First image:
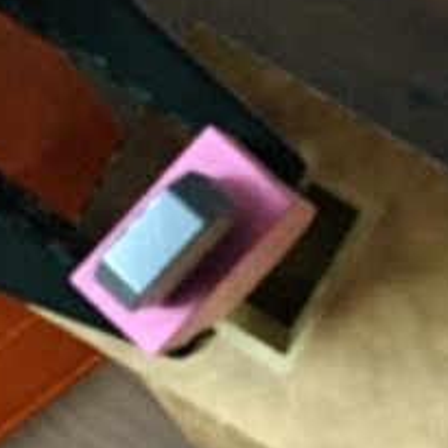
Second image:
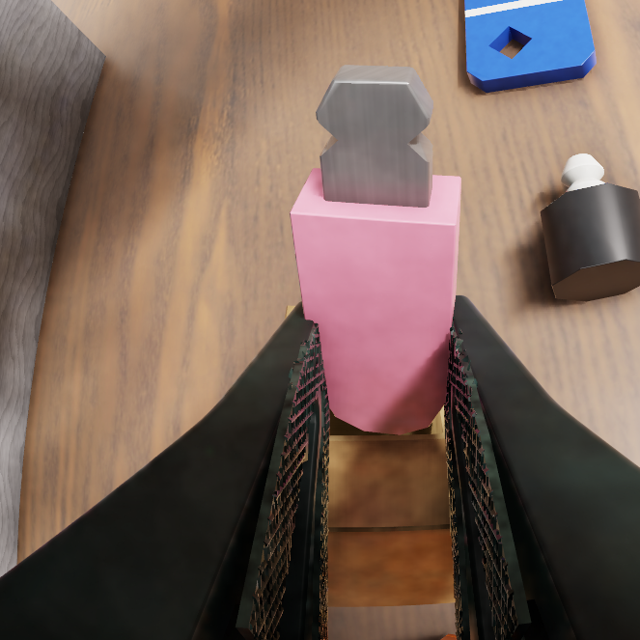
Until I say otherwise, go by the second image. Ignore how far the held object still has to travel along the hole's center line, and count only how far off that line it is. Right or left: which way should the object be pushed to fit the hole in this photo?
It should be pushed to the left.
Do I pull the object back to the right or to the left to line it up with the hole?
left
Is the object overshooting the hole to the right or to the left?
right
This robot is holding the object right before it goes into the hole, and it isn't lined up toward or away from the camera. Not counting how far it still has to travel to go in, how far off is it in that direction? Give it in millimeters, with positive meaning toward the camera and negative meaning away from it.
+7.0 mm
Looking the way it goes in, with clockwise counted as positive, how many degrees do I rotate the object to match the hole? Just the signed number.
-12
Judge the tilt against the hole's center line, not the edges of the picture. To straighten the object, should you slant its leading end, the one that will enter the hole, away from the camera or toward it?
toward
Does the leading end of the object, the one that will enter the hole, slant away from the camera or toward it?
away
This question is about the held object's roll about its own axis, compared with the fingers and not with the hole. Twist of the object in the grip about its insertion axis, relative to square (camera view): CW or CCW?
CW
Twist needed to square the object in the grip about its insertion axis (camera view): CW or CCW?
CCW
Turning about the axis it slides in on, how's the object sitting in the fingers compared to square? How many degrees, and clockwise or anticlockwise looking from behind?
10 degrees clockwise
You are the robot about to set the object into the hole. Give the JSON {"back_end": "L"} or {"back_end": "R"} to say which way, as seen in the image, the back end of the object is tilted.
{"back_end": "L"}
